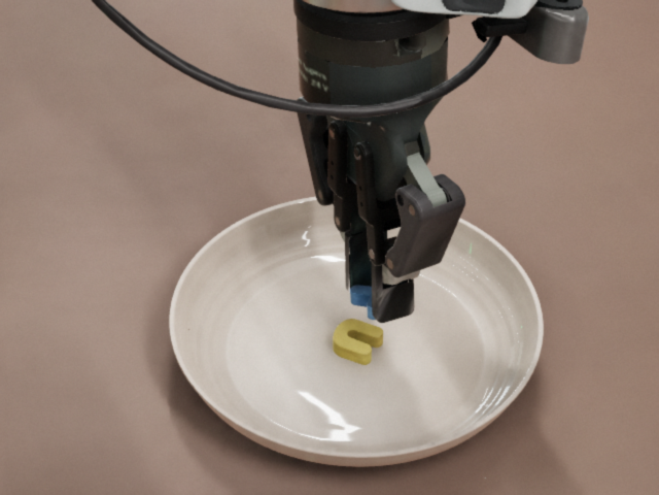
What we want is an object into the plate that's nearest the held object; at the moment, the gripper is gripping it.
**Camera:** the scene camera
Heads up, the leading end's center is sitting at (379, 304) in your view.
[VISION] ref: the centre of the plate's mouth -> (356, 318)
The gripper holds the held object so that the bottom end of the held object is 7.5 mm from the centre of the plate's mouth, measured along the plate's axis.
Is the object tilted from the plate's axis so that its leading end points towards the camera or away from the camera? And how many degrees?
9° towards
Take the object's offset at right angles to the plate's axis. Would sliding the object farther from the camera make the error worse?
Yes
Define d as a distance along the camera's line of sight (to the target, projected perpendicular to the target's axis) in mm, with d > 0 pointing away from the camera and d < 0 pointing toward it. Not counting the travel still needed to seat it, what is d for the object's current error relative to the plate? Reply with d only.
3
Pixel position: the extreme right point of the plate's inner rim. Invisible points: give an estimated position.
(538, 324)
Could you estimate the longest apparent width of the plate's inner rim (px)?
362
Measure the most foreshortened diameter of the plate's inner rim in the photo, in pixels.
252
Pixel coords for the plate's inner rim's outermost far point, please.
(360, 198)
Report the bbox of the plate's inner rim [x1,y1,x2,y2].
[174, 199, 536, 452]
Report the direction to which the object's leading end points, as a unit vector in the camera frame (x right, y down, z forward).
[0.05, 0.84, 0.54]
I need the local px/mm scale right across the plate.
1.9
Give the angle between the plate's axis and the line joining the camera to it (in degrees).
46
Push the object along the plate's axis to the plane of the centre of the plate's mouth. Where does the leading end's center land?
(378, 314)
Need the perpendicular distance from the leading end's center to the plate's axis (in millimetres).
12
